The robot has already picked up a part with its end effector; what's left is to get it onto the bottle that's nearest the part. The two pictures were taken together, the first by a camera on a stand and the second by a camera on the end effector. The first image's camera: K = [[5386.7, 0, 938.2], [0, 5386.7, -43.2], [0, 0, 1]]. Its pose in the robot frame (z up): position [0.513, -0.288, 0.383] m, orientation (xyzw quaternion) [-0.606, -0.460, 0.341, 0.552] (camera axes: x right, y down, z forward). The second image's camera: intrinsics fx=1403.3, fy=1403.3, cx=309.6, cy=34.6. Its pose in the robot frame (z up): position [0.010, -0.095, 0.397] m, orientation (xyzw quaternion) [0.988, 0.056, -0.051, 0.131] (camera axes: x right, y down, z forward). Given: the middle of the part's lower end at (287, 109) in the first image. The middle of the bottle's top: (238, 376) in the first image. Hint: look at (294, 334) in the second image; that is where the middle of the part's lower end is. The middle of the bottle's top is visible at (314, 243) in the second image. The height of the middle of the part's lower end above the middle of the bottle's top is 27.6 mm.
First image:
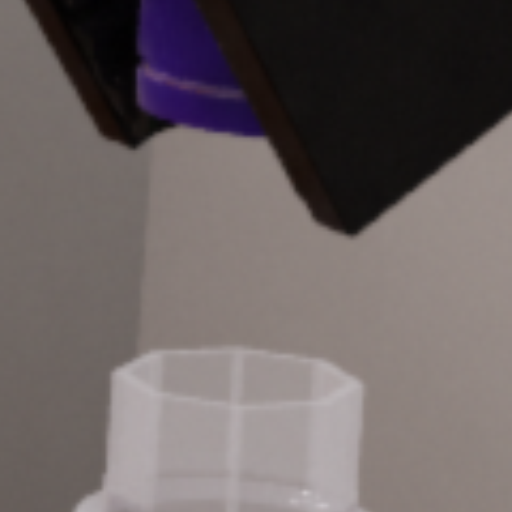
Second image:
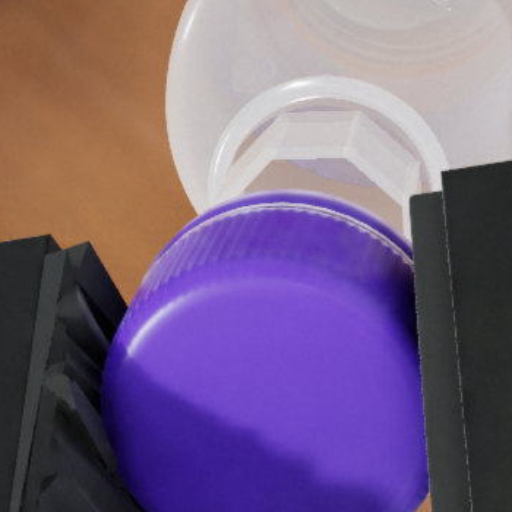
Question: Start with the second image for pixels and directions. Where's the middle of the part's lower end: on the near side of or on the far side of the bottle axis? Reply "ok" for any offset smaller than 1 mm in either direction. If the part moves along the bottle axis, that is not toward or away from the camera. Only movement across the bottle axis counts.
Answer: near side
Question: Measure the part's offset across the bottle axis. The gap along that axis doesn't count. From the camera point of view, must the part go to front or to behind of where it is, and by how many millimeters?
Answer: To behind, 3 mm
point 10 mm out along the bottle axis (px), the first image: (245, 279)
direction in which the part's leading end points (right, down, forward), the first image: [-0.08, 0.98, 0.17]
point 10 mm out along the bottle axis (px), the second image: (303, 280)
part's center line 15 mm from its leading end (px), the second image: (271, 417)
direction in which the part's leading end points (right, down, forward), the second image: [0.12, -0.27, 0.96]
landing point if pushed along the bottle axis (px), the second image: (325, 222)
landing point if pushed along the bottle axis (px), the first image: (267, 379)
